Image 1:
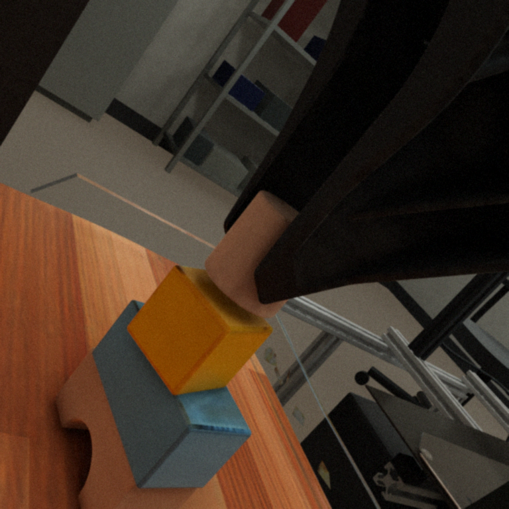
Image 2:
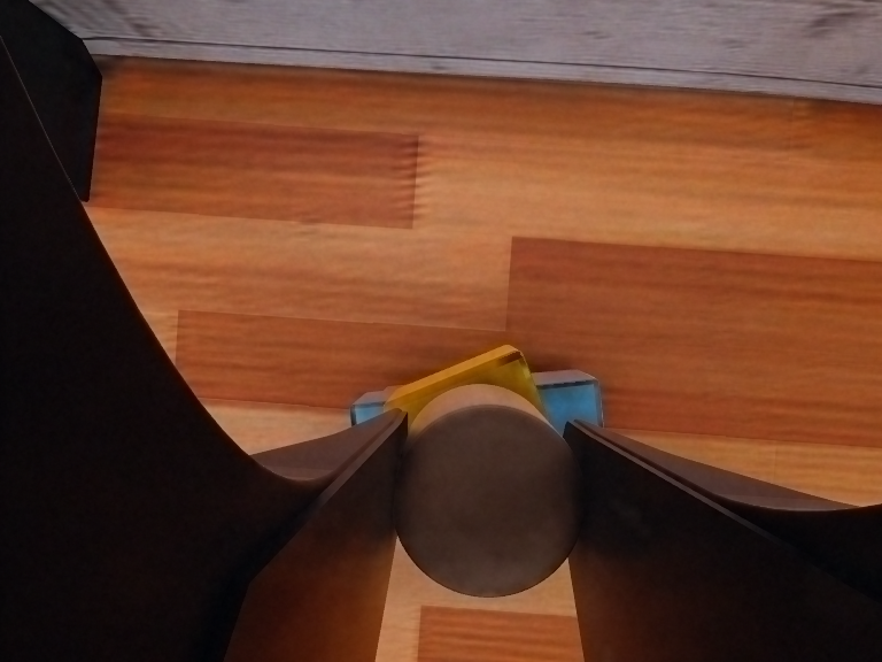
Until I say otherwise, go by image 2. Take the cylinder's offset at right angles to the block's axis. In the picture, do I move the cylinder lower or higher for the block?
Move it higher in the picture.
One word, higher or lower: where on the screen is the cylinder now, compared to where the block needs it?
lower
